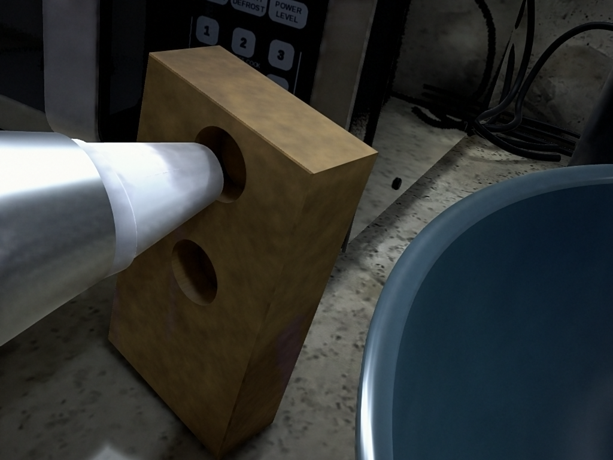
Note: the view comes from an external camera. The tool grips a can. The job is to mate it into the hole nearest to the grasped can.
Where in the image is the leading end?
[208, 171]
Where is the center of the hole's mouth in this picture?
[218, 164]
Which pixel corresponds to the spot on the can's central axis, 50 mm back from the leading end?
[50, 216]
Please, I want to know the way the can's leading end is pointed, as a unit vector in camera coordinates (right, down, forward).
[0.66, -0.28, 0.70]
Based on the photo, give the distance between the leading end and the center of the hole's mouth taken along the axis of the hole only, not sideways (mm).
2.1 mm
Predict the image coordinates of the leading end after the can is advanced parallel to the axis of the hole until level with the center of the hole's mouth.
[213, 170]
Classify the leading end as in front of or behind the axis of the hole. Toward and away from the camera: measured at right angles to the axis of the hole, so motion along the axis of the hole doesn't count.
Behind
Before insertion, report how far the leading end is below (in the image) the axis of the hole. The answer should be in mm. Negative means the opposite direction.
1.1
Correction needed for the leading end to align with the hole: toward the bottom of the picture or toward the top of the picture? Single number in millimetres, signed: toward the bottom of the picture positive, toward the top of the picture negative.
-1.1
